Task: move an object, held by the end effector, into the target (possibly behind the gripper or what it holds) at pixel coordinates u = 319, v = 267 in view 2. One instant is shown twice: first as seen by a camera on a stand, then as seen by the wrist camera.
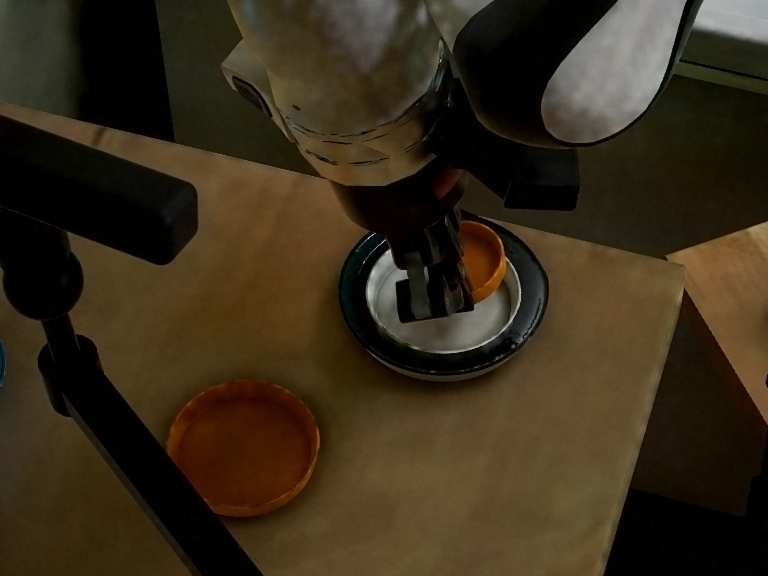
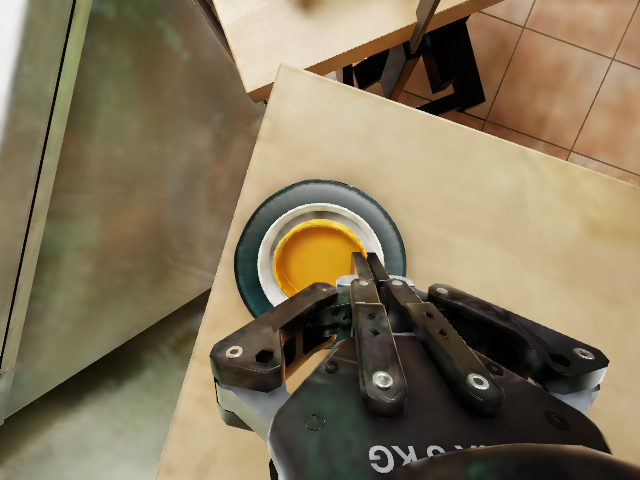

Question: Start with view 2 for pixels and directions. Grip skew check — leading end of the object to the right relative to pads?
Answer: Yes
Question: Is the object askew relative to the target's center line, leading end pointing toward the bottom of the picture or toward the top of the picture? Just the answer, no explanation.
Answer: Up
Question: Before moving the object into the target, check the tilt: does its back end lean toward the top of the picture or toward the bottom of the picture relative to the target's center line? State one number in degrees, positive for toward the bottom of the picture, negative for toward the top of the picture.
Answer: 12
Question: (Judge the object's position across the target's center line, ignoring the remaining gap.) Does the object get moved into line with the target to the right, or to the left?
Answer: left
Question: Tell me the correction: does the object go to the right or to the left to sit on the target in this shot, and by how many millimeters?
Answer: To the left, 2.5 millimeters
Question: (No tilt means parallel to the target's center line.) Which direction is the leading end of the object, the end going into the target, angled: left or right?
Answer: right
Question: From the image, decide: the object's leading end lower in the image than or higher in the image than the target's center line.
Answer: Higher
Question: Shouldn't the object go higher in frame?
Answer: No
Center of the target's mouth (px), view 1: (443, 291)
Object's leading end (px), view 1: (458, 271)
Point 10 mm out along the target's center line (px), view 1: (443, 281)
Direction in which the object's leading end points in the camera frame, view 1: [0.23, 0.61, 0.76]
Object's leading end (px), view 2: (321, 261)
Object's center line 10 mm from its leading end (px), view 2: (320, 268)
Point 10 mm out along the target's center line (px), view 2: (318, 270)
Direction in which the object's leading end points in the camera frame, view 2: [0.08, -0.33, 0.94]
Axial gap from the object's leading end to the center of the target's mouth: 23.0 mm
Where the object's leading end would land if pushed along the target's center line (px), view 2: (322, 255)
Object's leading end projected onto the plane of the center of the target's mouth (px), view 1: (458, 294)
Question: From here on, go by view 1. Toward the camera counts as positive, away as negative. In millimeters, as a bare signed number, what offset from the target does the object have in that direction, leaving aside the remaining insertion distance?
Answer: 2.0
